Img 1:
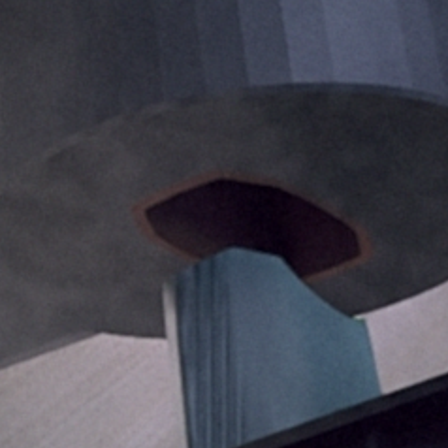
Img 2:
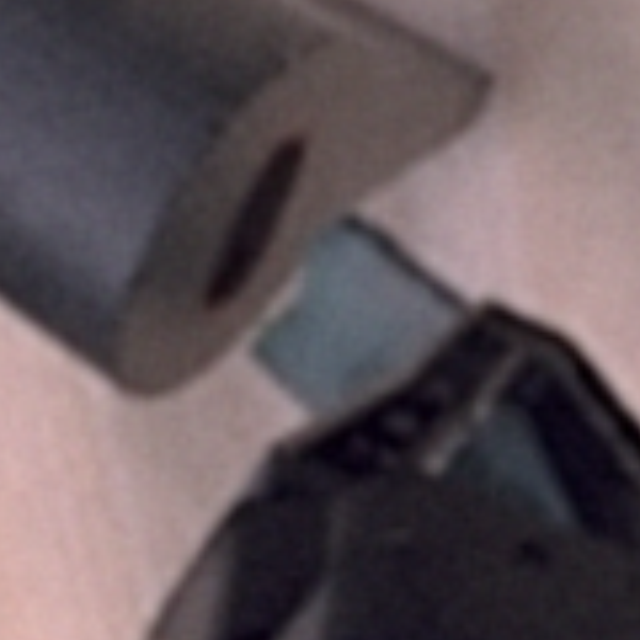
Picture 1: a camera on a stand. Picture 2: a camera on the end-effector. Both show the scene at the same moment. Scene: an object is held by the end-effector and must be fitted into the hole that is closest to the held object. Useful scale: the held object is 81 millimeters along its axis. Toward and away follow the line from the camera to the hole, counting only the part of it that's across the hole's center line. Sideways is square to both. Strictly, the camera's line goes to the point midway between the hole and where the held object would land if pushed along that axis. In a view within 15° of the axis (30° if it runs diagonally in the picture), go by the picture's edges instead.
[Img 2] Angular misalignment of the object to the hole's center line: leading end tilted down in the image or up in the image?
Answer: up
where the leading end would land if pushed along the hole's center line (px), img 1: [257, 220]
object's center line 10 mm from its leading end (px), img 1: [285, 409]
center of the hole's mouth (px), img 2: [256, 224]
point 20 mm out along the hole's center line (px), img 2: [384, 306]
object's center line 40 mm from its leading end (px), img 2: [543, 493]
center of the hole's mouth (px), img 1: [257, 233]
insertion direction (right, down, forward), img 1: [-0.12, -0.85, 0.51]
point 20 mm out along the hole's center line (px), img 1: [284, 431]
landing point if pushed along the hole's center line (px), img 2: [242, 243]
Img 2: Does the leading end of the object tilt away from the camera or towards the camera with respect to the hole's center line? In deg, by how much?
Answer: away, 1°
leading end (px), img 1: [270, 314]
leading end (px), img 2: [304, 283]
